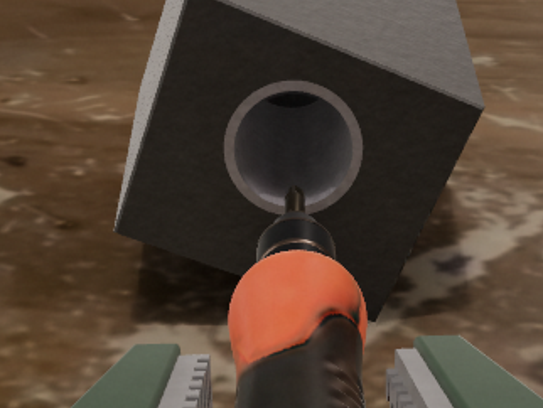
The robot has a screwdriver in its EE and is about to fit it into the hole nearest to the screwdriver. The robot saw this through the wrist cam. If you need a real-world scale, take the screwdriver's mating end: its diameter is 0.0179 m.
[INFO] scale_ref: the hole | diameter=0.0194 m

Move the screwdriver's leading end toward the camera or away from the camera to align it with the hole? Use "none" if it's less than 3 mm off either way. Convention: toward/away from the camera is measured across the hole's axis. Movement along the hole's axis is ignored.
away

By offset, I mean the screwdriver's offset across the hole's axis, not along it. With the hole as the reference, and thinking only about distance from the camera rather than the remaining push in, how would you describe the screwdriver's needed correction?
Further from the camera

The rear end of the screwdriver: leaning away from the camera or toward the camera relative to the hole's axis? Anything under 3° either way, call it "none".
none

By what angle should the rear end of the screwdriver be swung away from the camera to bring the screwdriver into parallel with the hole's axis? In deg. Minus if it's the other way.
-1

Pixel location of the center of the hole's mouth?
(293, 151)

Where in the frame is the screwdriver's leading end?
(294, 187)

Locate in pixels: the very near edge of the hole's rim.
(292, 90)

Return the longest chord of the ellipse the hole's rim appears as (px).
119

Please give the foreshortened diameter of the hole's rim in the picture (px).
115

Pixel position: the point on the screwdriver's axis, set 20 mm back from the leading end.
(296, 259)

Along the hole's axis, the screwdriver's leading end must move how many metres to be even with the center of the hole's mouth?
0.021 m

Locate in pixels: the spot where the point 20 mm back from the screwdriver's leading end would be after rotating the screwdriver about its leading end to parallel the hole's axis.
(295, 257)

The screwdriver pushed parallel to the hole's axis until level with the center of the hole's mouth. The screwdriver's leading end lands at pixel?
(292, 125)

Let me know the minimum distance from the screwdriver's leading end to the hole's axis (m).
0.004
